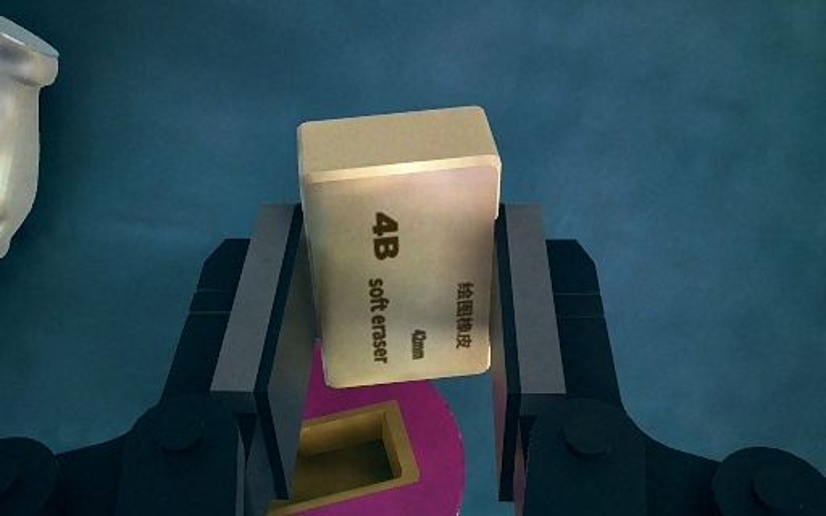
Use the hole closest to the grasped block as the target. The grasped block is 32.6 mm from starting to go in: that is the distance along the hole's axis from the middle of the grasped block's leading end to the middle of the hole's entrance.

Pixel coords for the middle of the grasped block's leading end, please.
[405, 356]
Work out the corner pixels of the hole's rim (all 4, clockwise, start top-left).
[239, 443], [383, 409], [403, 476], [252, 514]
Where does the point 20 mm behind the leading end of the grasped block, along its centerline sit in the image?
[399, 268]
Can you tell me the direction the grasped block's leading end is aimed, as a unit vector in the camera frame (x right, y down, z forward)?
[0.03, 0.74, 0.67]
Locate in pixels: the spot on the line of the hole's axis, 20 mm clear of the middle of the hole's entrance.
[317, 410]
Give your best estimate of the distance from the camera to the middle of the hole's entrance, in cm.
17.7 cm
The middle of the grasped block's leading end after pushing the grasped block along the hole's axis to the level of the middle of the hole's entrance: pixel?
[398, 442]
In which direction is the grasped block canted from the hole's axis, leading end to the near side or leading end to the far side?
Near side
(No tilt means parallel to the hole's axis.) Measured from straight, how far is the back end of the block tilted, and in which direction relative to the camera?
10°, away from the camera
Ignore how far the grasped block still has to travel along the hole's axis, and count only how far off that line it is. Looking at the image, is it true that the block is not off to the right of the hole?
No
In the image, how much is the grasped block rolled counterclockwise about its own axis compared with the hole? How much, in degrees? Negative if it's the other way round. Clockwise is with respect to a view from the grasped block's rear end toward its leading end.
-9
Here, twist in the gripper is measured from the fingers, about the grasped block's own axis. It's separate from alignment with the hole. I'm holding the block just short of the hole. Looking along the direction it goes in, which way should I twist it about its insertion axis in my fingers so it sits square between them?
Clockwise
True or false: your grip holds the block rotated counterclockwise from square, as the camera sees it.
True
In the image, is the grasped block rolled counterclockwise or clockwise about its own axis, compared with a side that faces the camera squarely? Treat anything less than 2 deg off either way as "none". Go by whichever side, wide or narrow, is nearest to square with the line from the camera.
Counterclockwise
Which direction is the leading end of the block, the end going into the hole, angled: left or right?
right
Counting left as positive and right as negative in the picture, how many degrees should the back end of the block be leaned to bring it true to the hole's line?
-4°
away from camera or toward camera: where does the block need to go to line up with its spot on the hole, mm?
toward camera, 3.4 mm
